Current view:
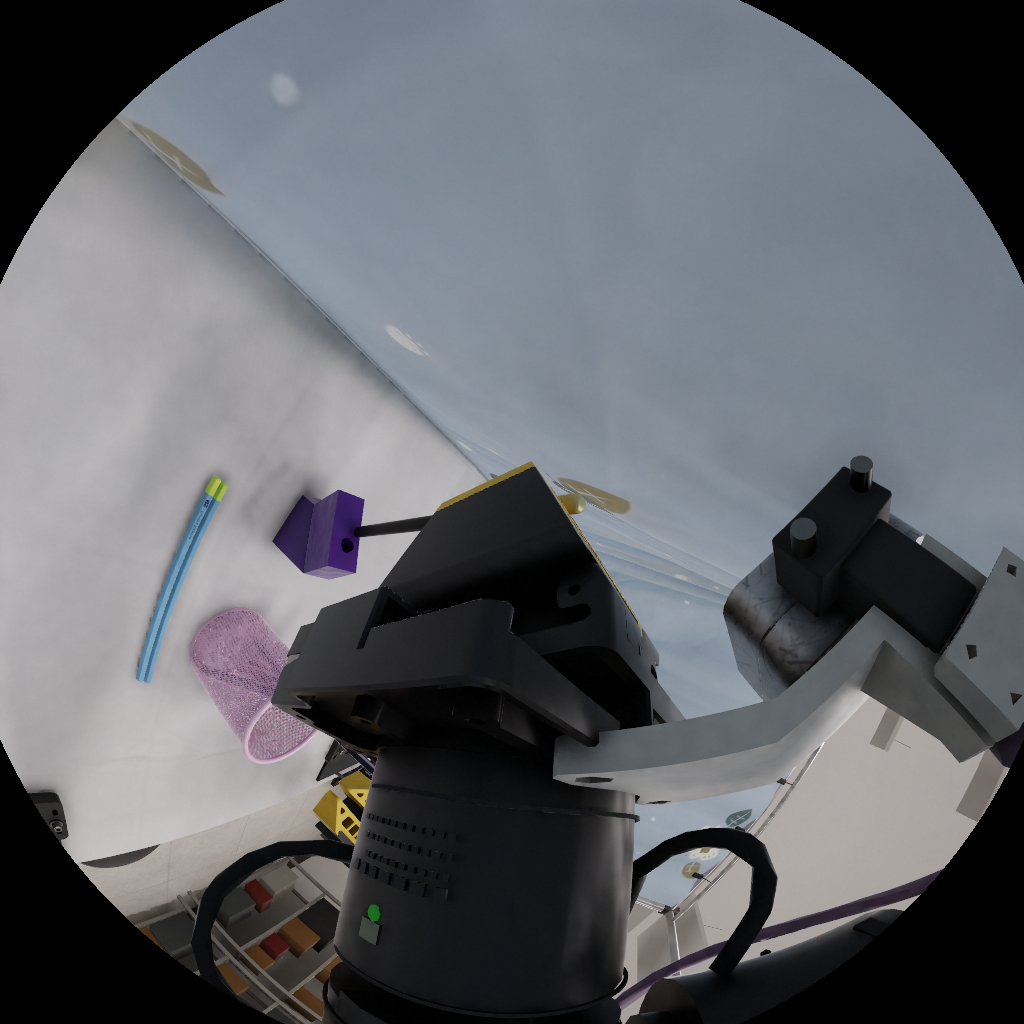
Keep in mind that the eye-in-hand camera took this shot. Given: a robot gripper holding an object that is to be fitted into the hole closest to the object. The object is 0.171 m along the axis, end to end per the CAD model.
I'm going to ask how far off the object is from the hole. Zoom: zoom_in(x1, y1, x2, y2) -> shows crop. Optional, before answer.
zoom_in(310, 500, 410, 600)
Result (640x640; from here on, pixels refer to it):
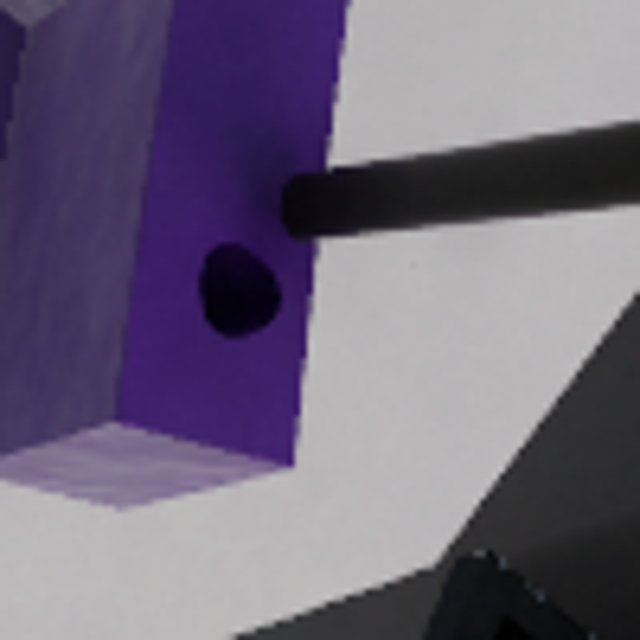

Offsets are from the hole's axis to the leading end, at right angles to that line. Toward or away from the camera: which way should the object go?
Toward the camera

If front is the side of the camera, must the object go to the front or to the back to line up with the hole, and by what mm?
To the front, 10 mm.

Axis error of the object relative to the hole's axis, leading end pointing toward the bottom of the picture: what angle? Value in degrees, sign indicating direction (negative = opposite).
-6

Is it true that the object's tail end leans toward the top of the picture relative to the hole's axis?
no

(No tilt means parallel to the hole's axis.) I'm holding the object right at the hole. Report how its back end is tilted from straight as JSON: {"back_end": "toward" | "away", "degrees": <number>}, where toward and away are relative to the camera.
{"back_end": "toward", "degrees": 10}

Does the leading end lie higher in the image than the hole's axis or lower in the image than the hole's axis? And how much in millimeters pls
higher, 5 mm

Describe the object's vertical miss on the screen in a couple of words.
Too far up
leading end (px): [308, 207]
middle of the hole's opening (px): [238, 291]
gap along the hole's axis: 4 mm
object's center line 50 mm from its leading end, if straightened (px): [598, 93]
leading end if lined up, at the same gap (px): [255, 284]
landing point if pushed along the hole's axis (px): [290, 214]
